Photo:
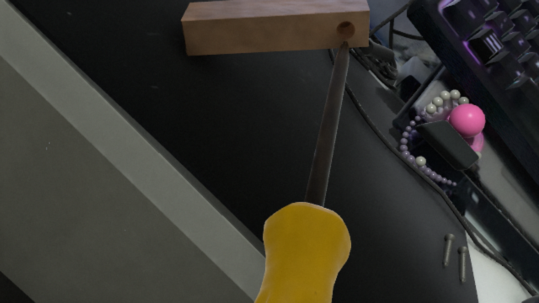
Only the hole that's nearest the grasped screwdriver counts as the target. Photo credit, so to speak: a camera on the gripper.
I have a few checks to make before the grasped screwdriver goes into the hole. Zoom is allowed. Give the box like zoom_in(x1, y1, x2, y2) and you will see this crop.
zoom_in(290, 0, 390, 100)
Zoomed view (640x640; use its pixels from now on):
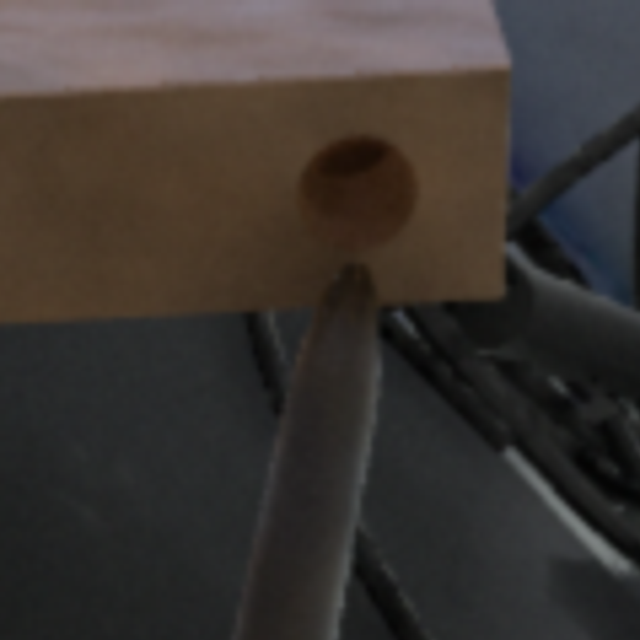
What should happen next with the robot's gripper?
Swing the grasped screwdriver's rear end 10° right and 4° toward the camera, pivoting on its leading end. Shift the grasped screwdriver 5 mm toward the camera. Then slide it straight in.
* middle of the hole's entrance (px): (357, 194)
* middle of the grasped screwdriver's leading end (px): (357, 270)
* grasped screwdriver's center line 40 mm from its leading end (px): (293, 586)
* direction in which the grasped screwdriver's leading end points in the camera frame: [0.20, -0.64, 0.74]
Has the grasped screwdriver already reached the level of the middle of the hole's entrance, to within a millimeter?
yes
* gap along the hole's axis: 1 mm
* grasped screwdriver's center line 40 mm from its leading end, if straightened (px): (404, 533)
